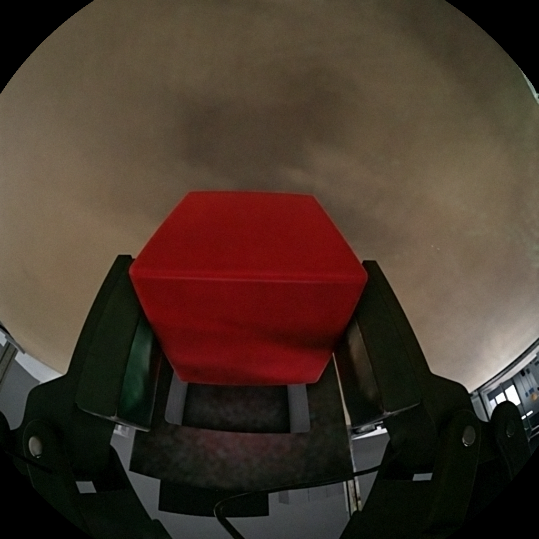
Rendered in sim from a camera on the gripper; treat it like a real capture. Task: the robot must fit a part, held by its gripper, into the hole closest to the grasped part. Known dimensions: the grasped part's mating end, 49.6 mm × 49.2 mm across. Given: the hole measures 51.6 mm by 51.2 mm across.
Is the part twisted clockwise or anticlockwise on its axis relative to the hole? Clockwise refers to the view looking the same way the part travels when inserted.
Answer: anticlockwise

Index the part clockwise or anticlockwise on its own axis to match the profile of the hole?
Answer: clockwise

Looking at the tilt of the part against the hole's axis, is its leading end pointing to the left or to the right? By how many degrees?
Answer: 5 degrees right

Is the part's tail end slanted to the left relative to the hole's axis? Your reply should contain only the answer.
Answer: yes

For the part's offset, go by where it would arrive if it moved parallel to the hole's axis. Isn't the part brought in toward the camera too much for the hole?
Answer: No

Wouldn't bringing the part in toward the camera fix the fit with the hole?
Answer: Yes

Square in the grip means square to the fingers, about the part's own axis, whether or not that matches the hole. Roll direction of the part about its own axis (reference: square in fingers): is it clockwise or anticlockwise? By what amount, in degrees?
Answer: 1 degree clockwise

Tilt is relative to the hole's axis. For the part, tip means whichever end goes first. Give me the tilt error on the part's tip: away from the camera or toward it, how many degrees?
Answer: Toward the camera, 2°

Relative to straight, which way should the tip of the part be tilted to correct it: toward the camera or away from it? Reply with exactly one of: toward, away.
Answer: away

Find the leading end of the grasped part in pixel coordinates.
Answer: (248, 332)

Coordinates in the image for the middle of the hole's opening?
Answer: (240, 368)

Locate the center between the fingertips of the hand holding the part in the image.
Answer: (248, 269)

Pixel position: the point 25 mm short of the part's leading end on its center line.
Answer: (248, 286)

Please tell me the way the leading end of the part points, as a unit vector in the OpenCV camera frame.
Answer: [-0.07, 0.80, 0.60]

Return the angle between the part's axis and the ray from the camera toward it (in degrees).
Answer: 37

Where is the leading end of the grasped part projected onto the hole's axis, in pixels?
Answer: (240, 362)

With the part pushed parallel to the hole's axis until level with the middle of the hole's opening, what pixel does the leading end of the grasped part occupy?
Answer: (247, 338)
